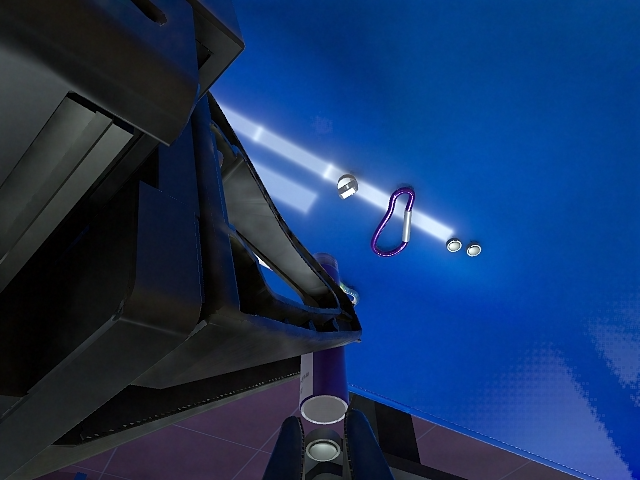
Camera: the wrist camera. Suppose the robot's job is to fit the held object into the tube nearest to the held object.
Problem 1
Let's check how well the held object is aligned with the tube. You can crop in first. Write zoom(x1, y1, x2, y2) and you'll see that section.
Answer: zoom(260, 360, 370, 470)
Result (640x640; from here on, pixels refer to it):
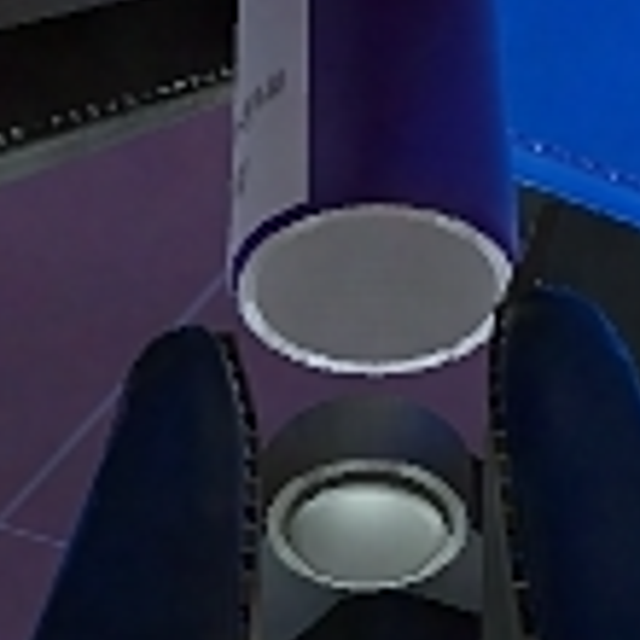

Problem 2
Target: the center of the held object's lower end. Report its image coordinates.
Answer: [366, 459]

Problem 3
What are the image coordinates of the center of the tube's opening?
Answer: [376, 290]

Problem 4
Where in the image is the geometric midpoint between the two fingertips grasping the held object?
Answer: [370, 408]

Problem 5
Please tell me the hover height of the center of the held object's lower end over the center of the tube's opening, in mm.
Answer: 6.7 mm

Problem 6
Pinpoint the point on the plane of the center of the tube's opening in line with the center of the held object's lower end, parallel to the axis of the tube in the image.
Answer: [365, 312]

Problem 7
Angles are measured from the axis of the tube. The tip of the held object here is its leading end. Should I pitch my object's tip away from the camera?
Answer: No.

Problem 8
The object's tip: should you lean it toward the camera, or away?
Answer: toward

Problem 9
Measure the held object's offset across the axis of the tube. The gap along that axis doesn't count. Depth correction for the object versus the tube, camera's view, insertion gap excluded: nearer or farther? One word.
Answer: nearer

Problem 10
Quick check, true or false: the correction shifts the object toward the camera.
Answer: True
